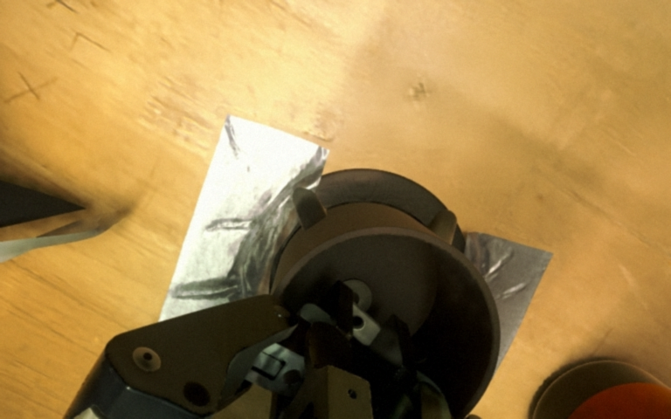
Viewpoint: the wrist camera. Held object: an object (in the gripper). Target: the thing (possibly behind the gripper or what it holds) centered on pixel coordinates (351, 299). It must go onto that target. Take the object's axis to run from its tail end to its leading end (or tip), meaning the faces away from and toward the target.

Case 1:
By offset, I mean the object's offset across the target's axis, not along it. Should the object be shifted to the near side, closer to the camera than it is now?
No
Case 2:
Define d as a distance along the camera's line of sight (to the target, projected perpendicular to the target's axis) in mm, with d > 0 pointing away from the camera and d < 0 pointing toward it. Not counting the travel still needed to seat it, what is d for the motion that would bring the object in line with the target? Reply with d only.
3.0
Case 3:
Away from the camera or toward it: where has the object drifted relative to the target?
Toward it
